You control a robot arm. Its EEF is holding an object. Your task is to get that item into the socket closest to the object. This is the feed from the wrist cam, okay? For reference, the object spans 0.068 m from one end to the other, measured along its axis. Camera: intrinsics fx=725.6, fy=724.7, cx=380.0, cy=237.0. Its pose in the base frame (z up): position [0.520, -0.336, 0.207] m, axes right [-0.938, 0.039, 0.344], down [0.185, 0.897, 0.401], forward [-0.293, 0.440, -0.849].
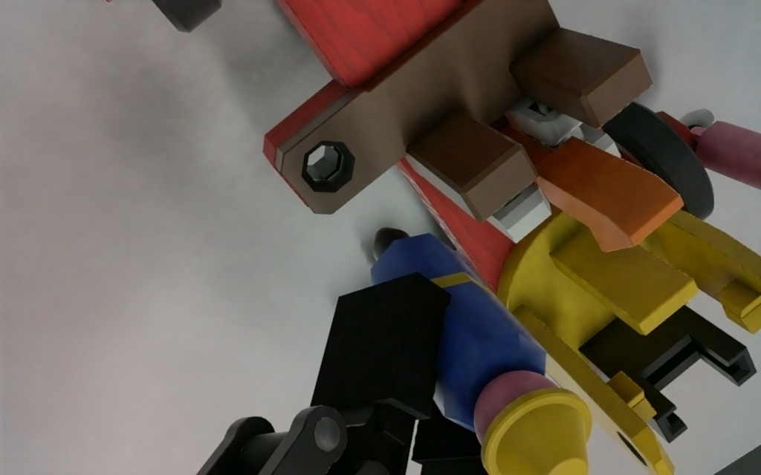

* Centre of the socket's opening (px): (328,167)
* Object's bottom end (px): (384,236)
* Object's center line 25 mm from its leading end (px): (431,299)
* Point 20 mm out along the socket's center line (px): (357,199)
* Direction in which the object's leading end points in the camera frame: [-0.32, -0.43, 0.85]
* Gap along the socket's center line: 23.6 mm
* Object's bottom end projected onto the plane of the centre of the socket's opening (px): (348,195)

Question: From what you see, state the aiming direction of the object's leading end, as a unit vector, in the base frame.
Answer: [-0.03, -0.03, -1.00]

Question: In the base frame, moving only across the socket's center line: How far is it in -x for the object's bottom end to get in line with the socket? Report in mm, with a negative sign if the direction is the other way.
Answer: -4.2

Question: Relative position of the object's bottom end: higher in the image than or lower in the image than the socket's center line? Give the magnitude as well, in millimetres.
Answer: 7.3 mm lower

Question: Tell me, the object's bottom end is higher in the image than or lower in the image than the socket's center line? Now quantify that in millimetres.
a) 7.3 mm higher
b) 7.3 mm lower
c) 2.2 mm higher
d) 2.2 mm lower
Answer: b

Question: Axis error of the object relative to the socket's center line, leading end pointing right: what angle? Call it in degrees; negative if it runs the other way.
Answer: 2

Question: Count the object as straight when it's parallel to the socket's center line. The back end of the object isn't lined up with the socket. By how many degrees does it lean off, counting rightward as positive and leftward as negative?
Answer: -2°

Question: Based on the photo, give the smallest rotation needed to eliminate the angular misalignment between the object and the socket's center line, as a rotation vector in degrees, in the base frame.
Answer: [1, -2, 0]

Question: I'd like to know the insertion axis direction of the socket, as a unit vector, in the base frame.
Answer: [0.00, 0.00, -1.00]

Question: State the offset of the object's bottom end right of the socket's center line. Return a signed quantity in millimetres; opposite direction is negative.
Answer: 4.5

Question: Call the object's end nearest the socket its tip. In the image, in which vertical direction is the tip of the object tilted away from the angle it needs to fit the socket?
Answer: Up

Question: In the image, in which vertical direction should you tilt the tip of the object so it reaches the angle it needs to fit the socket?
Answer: Down
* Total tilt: 2 degrees
